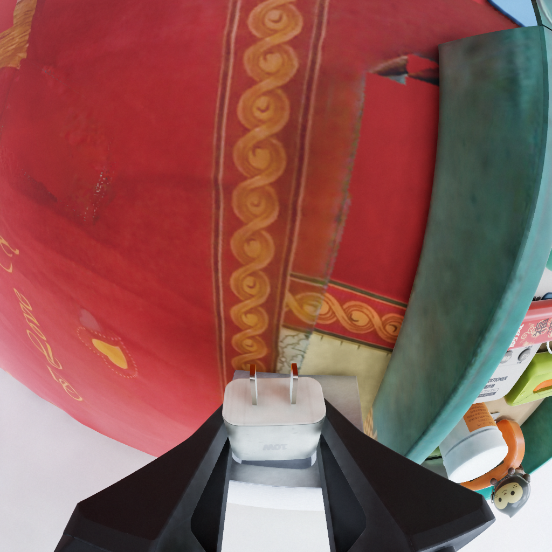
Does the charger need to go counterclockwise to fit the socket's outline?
No
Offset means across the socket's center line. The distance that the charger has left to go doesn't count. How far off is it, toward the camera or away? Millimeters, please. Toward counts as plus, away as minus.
-1.6 mm
